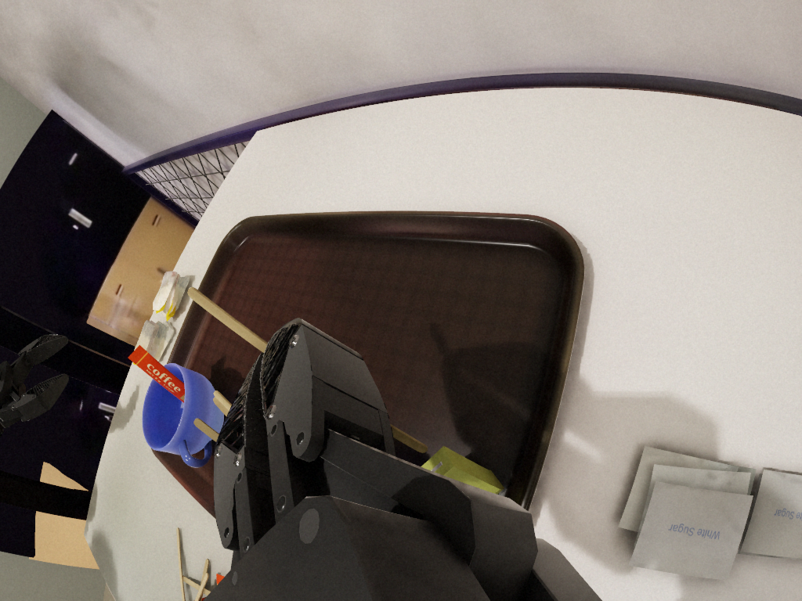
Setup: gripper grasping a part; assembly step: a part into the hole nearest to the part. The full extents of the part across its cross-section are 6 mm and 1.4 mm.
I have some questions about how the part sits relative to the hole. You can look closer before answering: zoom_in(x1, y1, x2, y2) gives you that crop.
zoom_in(380, 390, 480, 490)
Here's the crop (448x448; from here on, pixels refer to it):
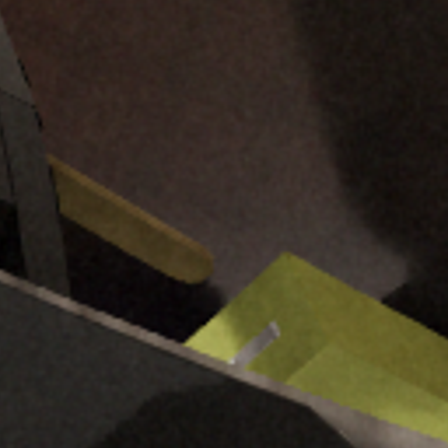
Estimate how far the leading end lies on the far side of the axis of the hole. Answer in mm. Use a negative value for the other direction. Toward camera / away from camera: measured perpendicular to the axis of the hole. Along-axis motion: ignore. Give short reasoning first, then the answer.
Leading end at (207, 273), hole at (254, 347)
Gap along the axis ≈ 12.4 mm
Pushed straight in, it lands at (278, 311)
Its miss has a component of 3.5 px towards the camera
Scale that way ≈ 5.48 px/mm
Offset = 3.5 / 5.48 = 0.6 mm
Answer: -0.6
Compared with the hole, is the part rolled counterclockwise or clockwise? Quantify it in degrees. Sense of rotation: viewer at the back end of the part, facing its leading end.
19° clockwise
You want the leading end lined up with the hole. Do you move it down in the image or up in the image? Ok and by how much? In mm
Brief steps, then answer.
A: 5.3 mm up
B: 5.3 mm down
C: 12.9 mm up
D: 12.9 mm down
Leading end at (207, 273), hole at (254, 347)
Gap along the axis ≈ 12.4 mm
Pushed straight in, it lands at (278, 311)
Its miss has a component of 43.7 px up in the image
Scale that way ≈ 8.27 px/mm
Offset = 43.7 / 8.27 = 5.3 mm
Answer: B
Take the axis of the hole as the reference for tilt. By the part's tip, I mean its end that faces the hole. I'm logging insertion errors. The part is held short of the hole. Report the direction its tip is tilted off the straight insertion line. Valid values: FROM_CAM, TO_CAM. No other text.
TO_CAM
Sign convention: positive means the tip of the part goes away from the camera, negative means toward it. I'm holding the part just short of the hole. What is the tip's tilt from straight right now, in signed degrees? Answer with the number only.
-10
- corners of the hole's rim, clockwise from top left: (232, 359), (271, 323), (276, 335), (237, 371)
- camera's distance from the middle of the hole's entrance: 20.9 cm
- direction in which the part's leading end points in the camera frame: [0.78, 0.59, 0.21]
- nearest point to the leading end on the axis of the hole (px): (182, 311)
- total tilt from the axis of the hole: 11°
